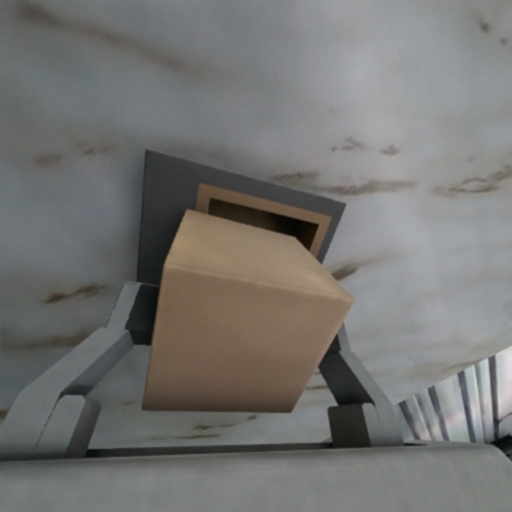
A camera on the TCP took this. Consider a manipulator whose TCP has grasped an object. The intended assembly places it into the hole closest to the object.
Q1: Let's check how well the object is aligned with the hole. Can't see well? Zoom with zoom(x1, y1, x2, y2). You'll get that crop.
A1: zoom(80, 120, 360, 400)
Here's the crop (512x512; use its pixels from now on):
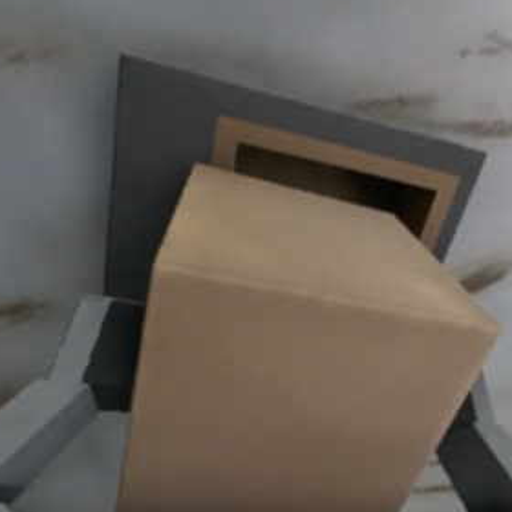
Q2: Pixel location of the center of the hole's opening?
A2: [317, 261]
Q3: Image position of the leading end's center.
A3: [275, 277]
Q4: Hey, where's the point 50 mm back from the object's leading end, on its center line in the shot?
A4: [288, 396]
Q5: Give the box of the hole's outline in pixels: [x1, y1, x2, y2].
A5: [203, 141, 438, 350]
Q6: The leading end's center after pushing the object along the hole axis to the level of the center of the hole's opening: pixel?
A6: [275, 275]
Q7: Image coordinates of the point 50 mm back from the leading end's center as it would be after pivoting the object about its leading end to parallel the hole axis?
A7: [285, 391]
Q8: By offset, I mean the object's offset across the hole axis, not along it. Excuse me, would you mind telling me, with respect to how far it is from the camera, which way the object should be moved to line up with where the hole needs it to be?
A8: Nearer the camera
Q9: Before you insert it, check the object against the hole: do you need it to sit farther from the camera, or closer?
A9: Closer
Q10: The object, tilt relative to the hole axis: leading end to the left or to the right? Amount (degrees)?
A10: left, 0.4°
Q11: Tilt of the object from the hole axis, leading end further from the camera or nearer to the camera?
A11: nearer
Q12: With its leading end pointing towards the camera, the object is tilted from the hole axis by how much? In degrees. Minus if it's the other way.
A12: 1.8
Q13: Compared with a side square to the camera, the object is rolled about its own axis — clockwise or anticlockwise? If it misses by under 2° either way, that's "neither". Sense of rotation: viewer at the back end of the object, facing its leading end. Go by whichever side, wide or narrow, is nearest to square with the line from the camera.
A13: clockwise
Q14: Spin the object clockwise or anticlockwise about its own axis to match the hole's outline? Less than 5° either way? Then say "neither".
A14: neither
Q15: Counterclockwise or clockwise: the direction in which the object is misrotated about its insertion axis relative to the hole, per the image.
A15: clockwise
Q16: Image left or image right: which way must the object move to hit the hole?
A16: Image right
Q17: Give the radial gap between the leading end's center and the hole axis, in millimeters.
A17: 14.3 mm
